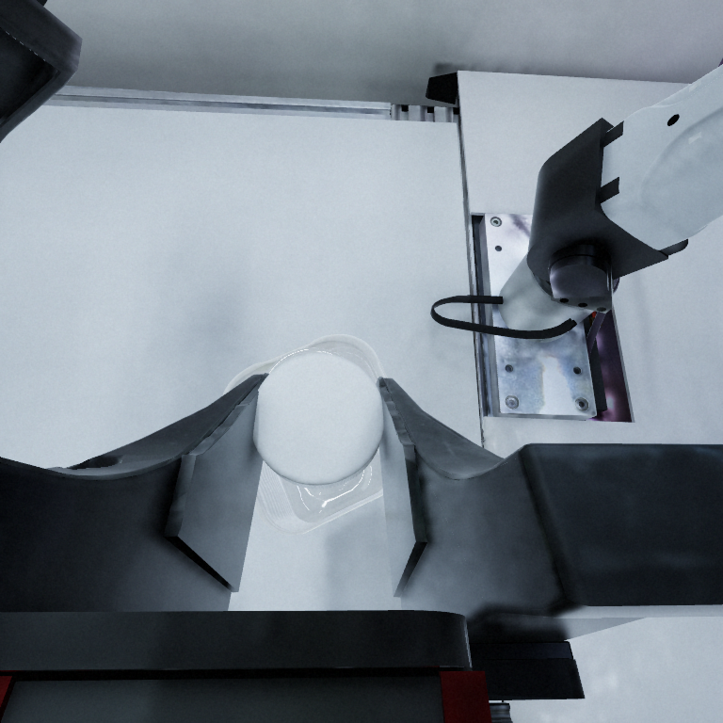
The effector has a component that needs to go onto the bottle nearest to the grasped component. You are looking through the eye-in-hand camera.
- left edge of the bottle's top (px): (258, 395)
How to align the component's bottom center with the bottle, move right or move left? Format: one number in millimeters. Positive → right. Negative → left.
-3.4
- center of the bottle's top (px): (311, 396)
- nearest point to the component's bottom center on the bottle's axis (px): (310, 390)
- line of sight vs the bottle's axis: 15°
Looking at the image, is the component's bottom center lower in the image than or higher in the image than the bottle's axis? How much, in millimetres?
10.6 mm lower
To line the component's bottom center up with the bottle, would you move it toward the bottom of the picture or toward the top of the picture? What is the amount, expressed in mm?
10.6 mm up
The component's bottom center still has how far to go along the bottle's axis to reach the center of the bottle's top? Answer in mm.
Unclear when looking along the axis: probably 0 to 13 mm. A look from the side would settle it.
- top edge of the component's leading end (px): (321, 364)
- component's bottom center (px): (320, 423)
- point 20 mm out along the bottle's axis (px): (307, 379)
